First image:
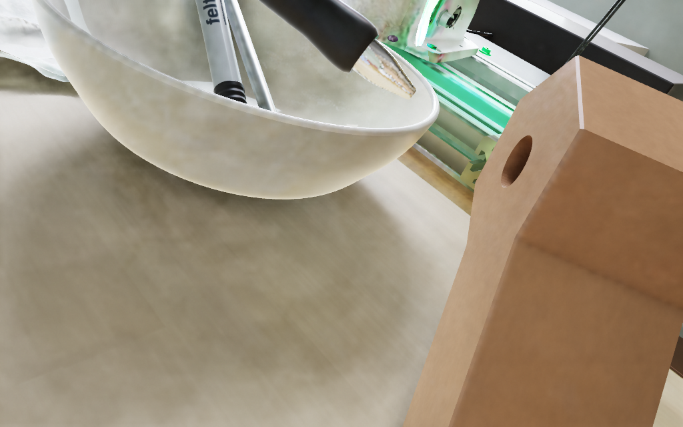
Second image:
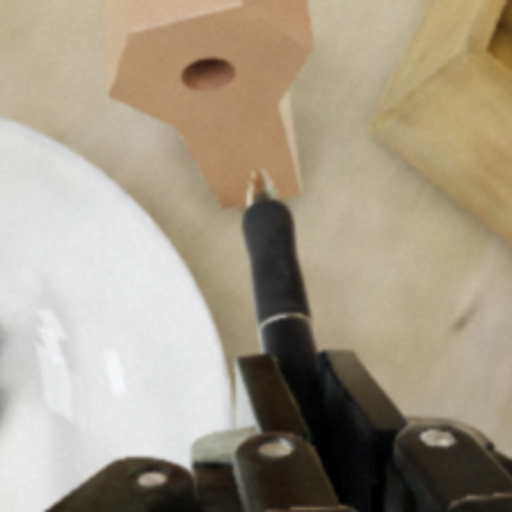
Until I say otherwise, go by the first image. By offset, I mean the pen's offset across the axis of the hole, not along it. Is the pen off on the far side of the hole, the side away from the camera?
No

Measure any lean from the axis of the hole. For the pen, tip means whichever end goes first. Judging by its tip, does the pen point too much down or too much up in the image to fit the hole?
down

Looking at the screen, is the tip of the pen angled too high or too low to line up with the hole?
Too low

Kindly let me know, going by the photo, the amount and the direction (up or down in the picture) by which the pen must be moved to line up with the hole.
Down, 5 mm

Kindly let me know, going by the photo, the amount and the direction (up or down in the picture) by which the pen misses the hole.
Up, 5 mm

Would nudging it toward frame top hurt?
Yes
